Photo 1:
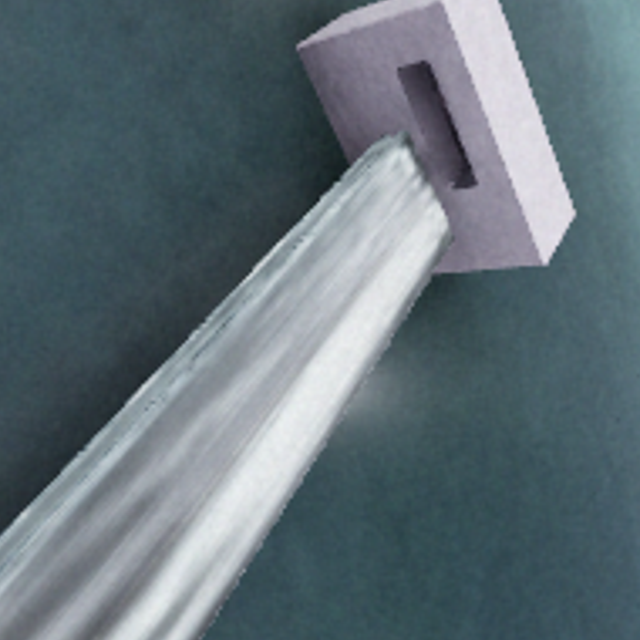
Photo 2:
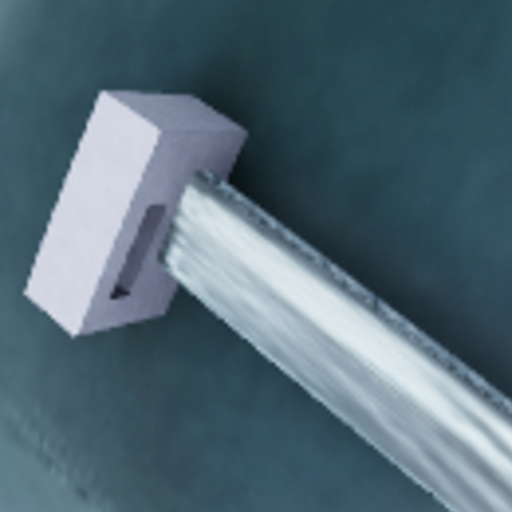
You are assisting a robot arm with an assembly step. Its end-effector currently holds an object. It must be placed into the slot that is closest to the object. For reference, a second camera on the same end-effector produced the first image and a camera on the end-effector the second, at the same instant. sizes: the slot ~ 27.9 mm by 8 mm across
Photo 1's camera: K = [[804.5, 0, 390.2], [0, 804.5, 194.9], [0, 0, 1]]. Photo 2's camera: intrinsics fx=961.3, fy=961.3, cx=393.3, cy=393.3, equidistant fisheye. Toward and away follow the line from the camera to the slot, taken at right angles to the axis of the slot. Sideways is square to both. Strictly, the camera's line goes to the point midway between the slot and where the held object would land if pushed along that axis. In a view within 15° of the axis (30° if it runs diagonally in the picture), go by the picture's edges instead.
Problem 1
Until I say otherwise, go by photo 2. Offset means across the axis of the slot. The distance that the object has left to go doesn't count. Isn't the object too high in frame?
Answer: Yes
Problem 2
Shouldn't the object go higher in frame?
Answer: No
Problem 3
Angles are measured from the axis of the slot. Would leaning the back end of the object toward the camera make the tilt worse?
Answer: Yes
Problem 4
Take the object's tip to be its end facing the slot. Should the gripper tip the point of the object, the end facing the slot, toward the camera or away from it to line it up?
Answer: Toward the camera
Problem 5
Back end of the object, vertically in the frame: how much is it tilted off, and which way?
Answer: 2°, down
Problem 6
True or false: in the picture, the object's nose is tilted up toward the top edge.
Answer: True
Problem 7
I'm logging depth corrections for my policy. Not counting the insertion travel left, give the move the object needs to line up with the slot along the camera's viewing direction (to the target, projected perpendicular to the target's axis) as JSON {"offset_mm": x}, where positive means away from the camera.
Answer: {"offset_mm": -2.6}
